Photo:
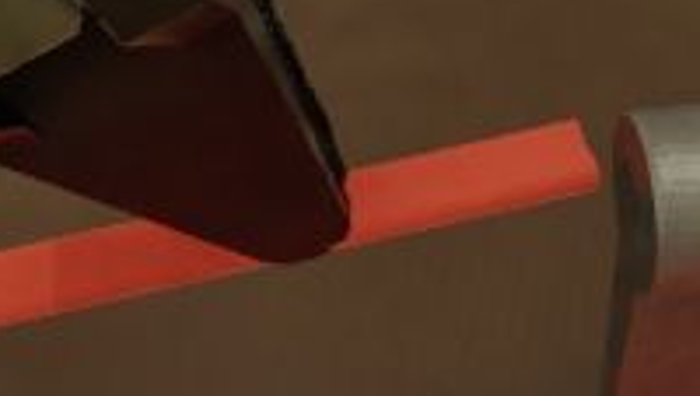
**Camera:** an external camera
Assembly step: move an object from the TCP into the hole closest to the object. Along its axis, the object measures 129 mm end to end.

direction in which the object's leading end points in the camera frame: [0.97, -0.22, -0.02]

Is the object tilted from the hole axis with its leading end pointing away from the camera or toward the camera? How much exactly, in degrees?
2° away
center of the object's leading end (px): (586, 153)

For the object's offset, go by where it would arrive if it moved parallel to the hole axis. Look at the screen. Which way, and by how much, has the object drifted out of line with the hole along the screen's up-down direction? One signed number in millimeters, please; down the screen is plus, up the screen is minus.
-4.3 mm

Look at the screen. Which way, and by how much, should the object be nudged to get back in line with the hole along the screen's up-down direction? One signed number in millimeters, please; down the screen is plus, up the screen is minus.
+4.3 mm
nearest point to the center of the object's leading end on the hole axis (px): (594, 208)
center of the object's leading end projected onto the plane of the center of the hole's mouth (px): (625, 150)
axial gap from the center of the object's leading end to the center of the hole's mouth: 3.0 mm

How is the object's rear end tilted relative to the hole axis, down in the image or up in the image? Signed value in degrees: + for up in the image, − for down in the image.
-7
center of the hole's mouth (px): (633, 204)
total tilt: 8°
